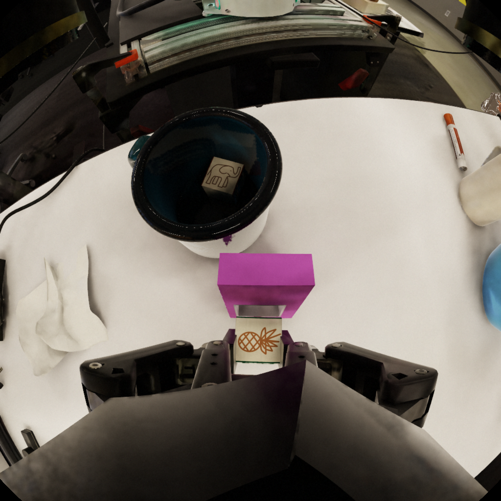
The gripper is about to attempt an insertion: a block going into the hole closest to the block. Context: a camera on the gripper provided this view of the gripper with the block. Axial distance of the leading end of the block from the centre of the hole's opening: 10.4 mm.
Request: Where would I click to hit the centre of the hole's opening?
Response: (259, 311)
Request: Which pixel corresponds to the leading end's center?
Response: (259, 321)
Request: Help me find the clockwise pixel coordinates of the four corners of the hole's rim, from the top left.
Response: (235, 305), (284, 305), (278, 316), (238, 316)
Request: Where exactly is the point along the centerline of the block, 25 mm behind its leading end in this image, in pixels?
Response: (257, 356)
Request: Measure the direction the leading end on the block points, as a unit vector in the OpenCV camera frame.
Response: [0.04, -0.88, 0.48]
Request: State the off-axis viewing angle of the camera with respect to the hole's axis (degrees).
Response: 76°
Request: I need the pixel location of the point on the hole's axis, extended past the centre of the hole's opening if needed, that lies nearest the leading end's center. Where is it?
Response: (259, 324)
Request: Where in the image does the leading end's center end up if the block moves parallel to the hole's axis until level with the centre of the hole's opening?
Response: (259, 307)
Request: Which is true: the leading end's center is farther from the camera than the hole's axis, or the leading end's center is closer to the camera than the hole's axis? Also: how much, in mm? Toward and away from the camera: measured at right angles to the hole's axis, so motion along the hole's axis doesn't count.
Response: Hard to tell from this view: somewhere between 19.0 mm closer and 5.0 mm closer. A closer look or another angle would help.
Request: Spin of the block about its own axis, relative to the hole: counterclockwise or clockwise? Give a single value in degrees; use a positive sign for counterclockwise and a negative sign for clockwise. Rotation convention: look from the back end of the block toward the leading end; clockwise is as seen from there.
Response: 2
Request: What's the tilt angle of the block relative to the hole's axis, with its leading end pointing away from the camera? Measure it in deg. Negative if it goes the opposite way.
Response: 0
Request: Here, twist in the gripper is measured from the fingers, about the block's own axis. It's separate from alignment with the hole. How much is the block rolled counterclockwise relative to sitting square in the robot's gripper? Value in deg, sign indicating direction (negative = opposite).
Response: 1
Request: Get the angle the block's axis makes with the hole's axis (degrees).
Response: 2°
